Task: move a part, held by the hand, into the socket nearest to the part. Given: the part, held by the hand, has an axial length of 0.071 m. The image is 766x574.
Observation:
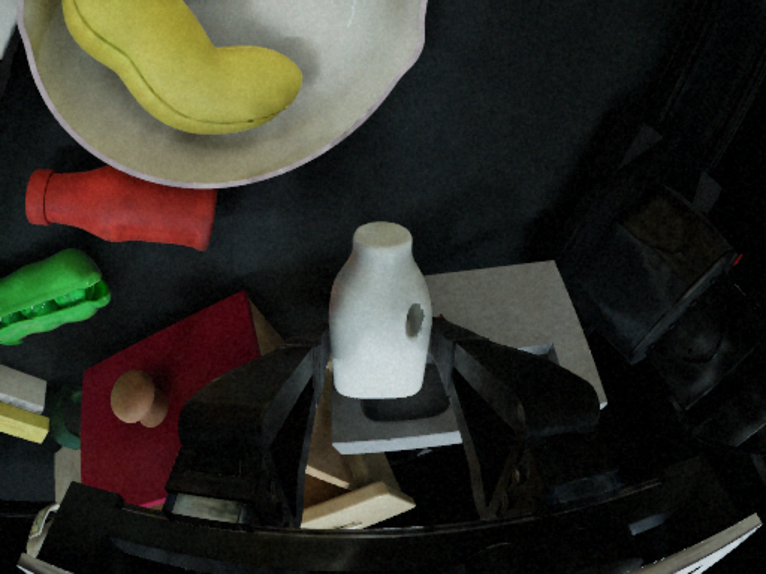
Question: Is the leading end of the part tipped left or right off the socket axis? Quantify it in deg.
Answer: 12 degrees left

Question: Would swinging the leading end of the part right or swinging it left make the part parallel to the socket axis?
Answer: Right

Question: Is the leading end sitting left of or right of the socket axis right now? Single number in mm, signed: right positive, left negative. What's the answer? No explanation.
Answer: -10.4

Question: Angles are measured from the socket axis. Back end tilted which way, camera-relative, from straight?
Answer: Away from the camera.

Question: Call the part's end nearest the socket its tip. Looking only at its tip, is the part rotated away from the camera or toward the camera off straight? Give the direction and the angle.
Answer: Toward the camera, 14°

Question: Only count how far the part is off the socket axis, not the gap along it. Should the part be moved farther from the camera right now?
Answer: No

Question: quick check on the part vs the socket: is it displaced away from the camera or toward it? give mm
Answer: away from the camera, 4.2 mm

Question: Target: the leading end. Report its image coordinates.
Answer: (377, 373)

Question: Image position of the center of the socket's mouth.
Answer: (404, 386)

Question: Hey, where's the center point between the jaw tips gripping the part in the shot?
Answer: (378, 326)

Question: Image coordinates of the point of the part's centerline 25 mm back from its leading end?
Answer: (379, 333)

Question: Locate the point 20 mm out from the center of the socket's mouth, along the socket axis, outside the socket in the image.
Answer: (401, 368)

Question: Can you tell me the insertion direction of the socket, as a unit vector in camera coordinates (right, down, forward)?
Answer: [0.12, 0.61, 0.78]

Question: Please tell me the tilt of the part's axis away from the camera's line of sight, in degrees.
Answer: 41

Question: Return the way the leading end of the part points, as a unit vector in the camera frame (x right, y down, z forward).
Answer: [-0.03, 0.81, 0.59]

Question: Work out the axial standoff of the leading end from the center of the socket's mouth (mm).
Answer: 12.6

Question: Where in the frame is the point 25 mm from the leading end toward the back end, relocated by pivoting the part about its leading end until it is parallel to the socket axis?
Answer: (369, 347)

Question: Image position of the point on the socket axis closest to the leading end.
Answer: (402, 375)

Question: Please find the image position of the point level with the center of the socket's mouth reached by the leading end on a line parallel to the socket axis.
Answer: (381, 384)

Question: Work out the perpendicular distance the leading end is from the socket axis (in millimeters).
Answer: 11.3
